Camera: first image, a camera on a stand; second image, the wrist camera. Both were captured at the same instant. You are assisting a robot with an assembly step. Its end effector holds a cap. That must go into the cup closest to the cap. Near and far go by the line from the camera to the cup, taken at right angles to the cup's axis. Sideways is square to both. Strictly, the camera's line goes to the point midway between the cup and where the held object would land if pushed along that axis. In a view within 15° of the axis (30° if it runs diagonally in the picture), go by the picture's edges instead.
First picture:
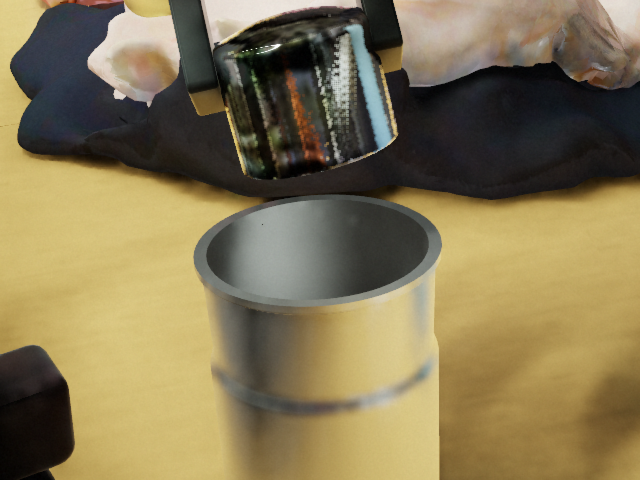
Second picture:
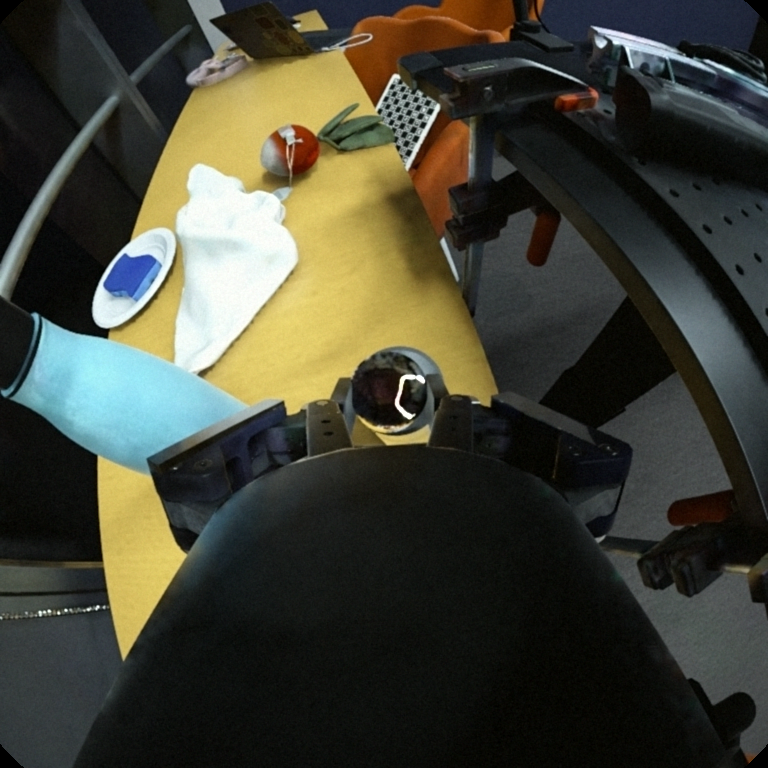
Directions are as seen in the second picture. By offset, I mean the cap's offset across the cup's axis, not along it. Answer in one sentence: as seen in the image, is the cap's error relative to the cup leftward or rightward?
Its error is leftward.

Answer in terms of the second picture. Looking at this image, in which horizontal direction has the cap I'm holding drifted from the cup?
To the left.

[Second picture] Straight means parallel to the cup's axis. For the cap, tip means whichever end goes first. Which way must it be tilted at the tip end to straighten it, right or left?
right

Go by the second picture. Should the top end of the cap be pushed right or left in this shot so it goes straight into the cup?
Left.

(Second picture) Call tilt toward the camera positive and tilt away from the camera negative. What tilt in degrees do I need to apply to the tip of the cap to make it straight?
+13.8°

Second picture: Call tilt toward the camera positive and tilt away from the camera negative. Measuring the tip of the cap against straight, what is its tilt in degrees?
-13.8°

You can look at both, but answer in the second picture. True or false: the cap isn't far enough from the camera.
True
